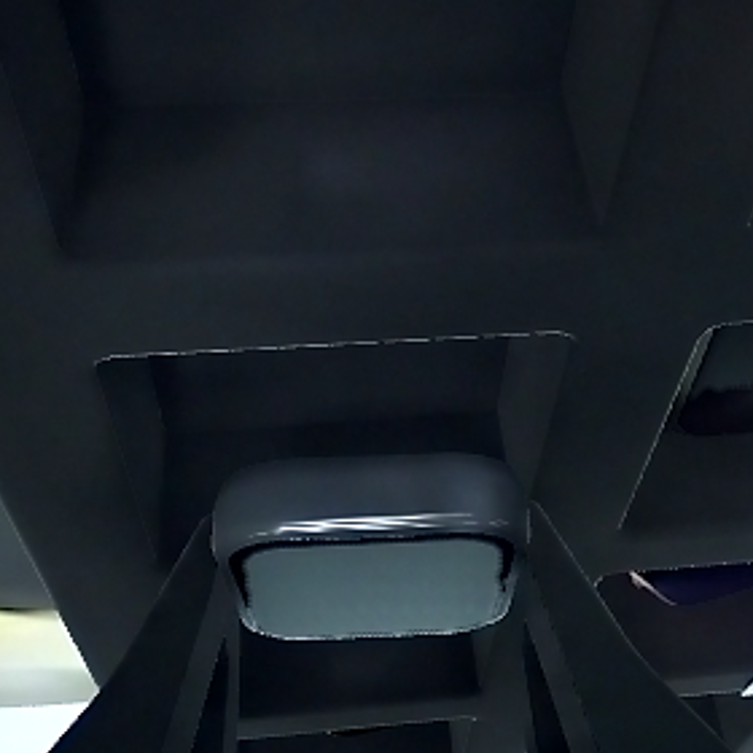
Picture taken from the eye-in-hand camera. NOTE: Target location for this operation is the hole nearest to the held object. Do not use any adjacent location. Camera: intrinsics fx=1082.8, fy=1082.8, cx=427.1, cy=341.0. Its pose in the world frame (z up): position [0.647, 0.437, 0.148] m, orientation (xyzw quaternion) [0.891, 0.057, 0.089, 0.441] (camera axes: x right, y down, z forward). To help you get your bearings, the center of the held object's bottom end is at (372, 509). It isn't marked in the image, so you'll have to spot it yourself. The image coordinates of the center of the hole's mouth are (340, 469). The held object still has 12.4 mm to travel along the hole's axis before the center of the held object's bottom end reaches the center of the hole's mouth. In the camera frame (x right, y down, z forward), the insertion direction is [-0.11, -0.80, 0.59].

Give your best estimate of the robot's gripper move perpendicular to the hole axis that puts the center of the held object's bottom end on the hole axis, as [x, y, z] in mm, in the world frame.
[-2.1, -10.8, 0.0]
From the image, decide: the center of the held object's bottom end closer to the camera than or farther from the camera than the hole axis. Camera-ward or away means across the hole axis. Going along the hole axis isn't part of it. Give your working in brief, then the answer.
Leading end at (372, 509), hole at (340, 469)
Gap along the axis ≈ 12.4 mm
Pushed straight in, it lands at (365, 429)
Its miss has a component of 38.2 px closer to the camera
Scale that way ≈ 3.7 px/mm
Offset = 38.2 / 3.7 = 10.3 mm
Final answer: Closer
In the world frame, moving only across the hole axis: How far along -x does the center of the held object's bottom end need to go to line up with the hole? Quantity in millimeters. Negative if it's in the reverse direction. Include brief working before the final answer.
Move right ≈ -3.9 mm, along [0.99, 0.17, 0.00]
Move farther from the camera ≈ 10.3 mm, along [0.17, -0.99, 0.00]
x: -3.9 × 0.99 + 10.3 × 0.17 = -2.1 mm
Final answer: 2.1
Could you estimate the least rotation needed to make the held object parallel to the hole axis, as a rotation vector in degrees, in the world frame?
[-7, 2, 0]
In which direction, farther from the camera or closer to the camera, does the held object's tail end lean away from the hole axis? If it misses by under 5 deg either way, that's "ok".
Farther
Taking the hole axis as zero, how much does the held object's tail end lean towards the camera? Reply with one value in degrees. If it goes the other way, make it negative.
-6
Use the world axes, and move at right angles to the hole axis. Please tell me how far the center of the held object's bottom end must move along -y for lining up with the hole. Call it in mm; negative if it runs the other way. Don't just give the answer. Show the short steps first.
Move right ≈ -3.9 mm, along [0.99, 0.17, 0.00]
Move farther from the camera ≈ 10.3 mm, along [0.17, -0.99, 0.00]
y: -3.9 × 0.17 + 10.3 × -0.99 = -10.9 mm
Final answer: 10.9
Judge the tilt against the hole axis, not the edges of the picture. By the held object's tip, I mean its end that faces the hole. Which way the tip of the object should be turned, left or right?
It should be turned to the left.
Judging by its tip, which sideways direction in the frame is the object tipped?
Right
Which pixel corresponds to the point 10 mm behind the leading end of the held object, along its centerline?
(374, 584)
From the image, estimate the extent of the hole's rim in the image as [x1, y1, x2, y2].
[84, 334, 581, 573]
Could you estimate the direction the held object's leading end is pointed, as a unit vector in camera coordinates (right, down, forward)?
[-0.05, -0.86, 0.50]
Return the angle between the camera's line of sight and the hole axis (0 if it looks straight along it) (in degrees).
60
